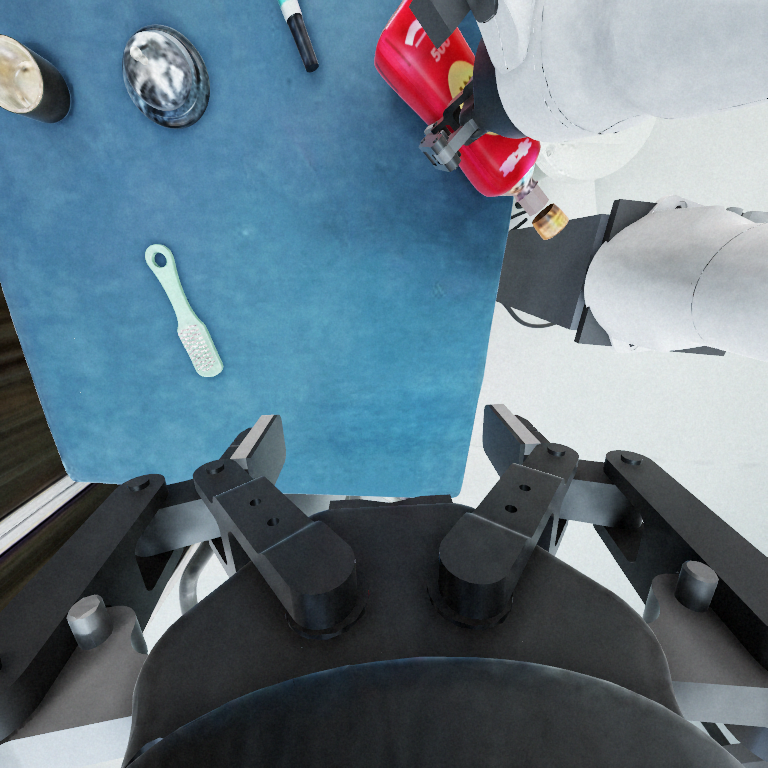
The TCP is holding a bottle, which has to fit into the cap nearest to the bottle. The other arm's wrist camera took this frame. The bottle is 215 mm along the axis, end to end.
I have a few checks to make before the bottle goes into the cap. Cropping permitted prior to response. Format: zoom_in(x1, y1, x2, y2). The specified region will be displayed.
zoom_in(480, 150, 580, 250)
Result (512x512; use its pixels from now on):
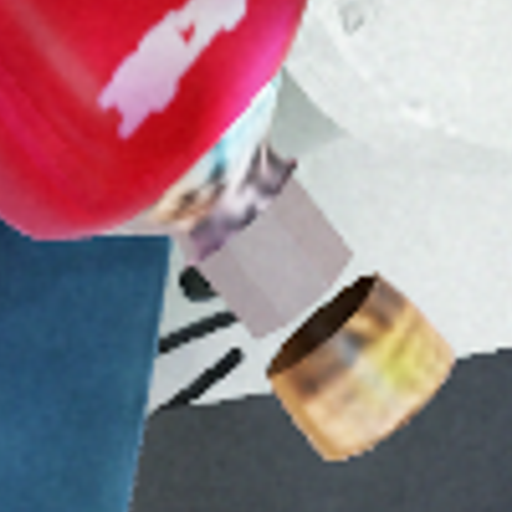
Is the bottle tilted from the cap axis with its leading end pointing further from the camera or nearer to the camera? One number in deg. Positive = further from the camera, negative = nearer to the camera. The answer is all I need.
4
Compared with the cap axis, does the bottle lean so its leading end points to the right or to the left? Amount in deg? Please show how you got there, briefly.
Leading end at [301, 293]
50 mm back along its center line: [155, 106]
If it were straight, that would be at [148, 110]
The difference has a component of 8.2 px to the right
At about 5.92 px/mm, that's 8.2 / 5.92 = 1.4 mm
Its tail end leans asin(1.4 / 50) = 2° that way, so its leading end points to the left
Final answer: 2° left
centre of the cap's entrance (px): [321, 325]
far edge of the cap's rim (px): [312, 314]
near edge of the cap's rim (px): [330, 336]
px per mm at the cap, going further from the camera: 1.1
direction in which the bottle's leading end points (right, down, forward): [0.73, 0.60, 0.32]
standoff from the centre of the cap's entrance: 8.9 mm
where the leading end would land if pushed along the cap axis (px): [327, 324]
